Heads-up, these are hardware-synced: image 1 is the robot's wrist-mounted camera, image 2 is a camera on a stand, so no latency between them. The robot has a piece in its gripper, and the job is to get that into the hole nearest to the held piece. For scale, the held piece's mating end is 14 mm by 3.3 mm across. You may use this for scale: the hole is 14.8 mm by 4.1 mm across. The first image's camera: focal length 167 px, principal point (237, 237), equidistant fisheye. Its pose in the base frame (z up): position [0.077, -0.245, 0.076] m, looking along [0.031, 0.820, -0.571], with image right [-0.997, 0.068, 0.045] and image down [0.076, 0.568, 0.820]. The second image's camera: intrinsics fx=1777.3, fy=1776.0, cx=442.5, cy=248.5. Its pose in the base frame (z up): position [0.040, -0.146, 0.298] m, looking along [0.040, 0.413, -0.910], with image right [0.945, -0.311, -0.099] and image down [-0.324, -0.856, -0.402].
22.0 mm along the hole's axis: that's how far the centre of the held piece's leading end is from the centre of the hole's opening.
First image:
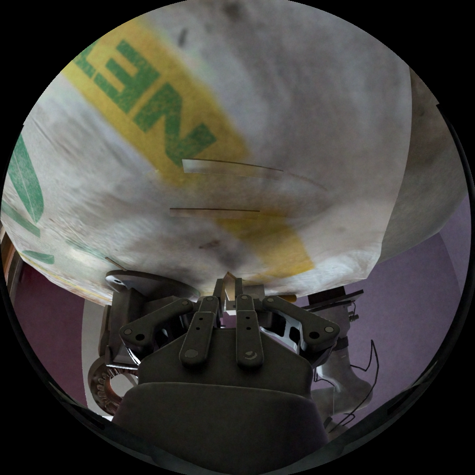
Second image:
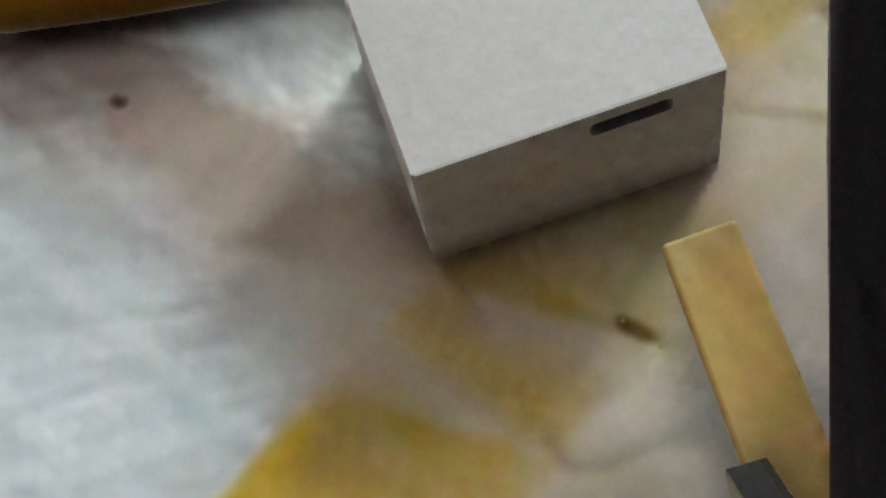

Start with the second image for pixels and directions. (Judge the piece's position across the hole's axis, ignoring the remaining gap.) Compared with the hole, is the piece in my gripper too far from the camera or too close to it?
It's too far from the camera.

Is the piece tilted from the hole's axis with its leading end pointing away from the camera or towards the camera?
towards

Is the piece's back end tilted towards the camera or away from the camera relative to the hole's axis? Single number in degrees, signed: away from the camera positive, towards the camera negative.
5

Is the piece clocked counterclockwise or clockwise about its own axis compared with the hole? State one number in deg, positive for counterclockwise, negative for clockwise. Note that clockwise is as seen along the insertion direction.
-1
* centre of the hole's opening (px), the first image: (238, 306)
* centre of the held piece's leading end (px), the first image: (234, 299)
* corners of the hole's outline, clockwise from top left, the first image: (232, 305), (243, 304), (243, 307), (232, 308)
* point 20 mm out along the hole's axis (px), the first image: (237, 303)
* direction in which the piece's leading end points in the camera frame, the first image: [0.06, 0.64, 0.77]
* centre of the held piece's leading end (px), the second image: (697, 233)
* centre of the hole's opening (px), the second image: (631, 117)
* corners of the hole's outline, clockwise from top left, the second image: (589, 125), (672, 97), (672, 108), (590, 136)
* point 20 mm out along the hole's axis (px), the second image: (674, 217)
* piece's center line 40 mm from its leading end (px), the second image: (786, 456)
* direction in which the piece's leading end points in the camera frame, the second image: [-0.30, -0.89, 0.33]
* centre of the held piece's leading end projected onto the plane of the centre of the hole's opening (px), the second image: (650, 123)
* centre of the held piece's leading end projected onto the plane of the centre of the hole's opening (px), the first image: (235, 303)

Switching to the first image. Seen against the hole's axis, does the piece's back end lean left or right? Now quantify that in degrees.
right, 1°
